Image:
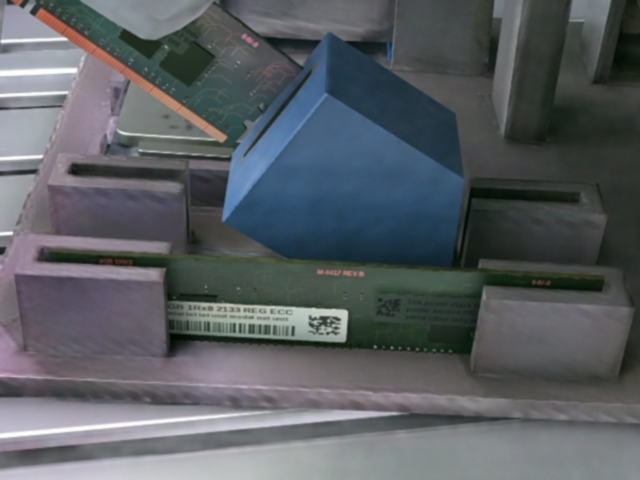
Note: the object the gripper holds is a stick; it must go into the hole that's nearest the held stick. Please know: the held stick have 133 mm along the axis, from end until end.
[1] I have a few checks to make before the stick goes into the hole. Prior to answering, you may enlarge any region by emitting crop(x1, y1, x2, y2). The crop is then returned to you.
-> crop(120, 0, 380, 260)
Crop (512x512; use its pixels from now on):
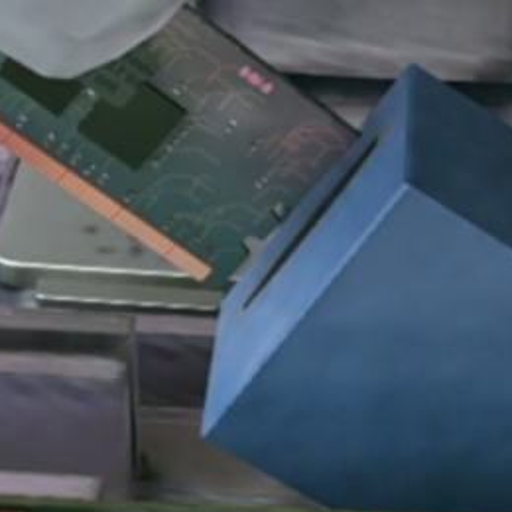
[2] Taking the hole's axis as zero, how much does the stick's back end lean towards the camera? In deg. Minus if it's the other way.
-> +2
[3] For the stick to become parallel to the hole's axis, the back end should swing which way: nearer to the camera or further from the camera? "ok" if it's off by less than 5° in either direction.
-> ok
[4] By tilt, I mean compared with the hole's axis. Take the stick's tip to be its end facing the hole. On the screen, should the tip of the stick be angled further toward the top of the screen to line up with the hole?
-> Yes
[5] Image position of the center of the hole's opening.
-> [308, 226]
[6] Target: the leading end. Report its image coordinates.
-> [287, 214]
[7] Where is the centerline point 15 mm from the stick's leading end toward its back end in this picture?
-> [194, 148]
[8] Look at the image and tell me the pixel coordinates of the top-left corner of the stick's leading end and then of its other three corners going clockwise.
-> [361, 132], [361, 137], [215, 292], [216, 287]
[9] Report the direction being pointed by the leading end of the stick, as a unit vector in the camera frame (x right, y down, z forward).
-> [0.77, 0.52, 0.37]
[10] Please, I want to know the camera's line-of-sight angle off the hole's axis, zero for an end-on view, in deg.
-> 76°
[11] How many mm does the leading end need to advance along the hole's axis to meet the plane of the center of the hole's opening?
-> 3.3 mm
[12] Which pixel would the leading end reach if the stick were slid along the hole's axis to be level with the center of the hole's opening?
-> [308, 227]
